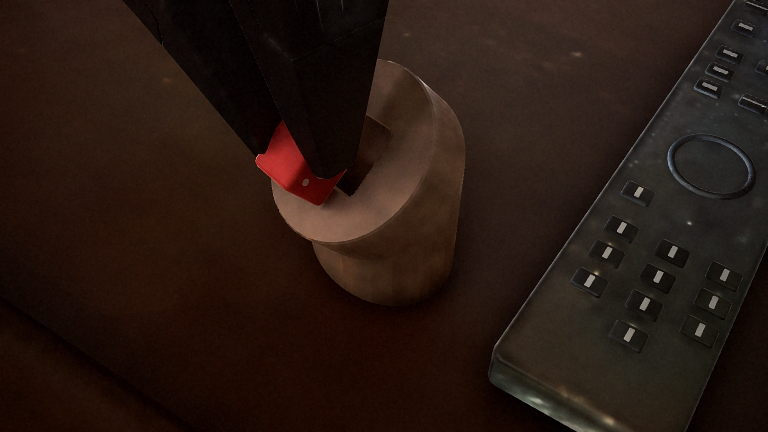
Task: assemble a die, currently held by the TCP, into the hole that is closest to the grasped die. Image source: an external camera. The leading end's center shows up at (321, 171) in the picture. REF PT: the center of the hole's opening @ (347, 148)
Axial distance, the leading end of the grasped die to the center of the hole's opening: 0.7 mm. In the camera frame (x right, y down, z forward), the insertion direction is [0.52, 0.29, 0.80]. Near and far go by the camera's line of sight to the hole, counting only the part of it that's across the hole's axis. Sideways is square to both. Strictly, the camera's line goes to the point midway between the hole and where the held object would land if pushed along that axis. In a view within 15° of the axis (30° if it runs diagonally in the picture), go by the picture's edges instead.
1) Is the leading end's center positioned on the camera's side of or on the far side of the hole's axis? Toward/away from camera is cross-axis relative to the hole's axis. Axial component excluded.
Far side

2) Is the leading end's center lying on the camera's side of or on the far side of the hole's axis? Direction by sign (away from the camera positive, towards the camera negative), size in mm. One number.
2.7

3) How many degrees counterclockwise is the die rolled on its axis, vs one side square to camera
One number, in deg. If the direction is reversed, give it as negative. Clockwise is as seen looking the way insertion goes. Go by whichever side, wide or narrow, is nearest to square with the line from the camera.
-7

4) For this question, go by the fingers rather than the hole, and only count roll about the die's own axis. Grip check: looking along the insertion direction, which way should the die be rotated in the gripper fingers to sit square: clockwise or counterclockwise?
Counterclockwise

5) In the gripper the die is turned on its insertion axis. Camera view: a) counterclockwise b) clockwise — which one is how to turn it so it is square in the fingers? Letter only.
a
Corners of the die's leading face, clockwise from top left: (321, 133), (356, 160), (321, 209), (288, 181)
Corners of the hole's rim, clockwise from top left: (344, 99), (395, 131), (349, 200), (301, 163)
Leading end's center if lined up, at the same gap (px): (345, 147)
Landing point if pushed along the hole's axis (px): (323, 172)
